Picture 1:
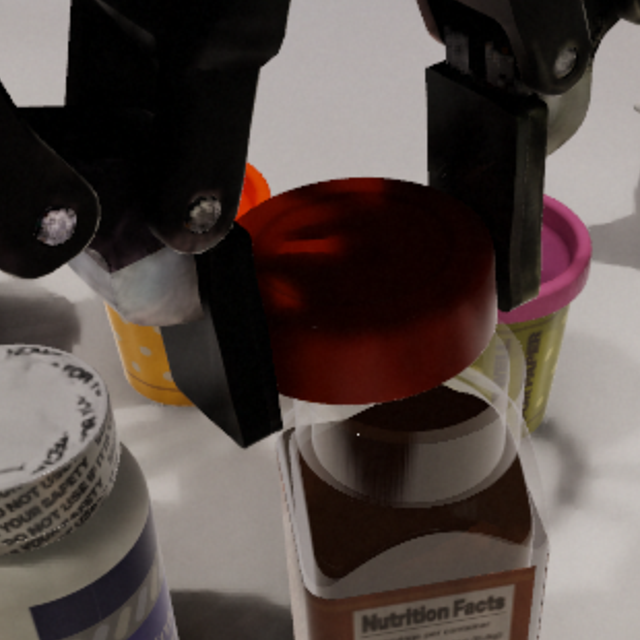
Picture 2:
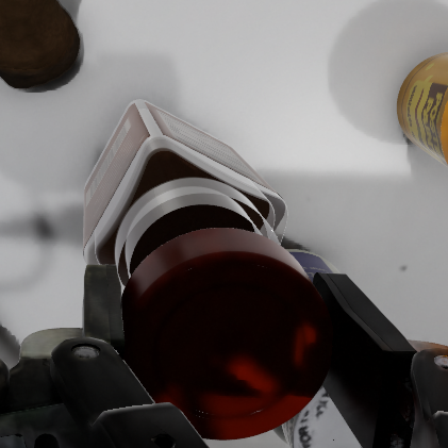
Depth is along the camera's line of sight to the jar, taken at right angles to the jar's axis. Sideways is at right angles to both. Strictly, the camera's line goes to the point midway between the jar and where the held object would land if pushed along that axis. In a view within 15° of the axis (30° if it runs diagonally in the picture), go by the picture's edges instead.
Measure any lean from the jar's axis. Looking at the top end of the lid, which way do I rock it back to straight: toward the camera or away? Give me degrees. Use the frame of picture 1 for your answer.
Toward the camera, 3°
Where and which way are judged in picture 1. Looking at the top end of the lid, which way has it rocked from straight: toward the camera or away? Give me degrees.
Away from the camera, 3°
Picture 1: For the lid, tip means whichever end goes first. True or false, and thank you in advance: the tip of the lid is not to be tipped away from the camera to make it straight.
False
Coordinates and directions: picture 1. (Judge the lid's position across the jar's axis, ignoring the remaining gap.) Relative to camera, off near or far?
Far
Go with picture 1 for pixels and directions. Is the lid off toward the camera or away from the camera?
away from the camera
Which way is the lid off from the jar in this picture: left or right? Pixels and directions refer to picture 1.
left
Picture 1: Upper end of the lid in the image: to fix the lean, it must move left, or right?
right
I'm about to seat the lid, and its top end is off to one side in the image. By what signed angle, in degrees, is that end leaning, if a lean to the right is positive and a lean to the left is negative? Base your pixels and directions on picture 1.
-4°
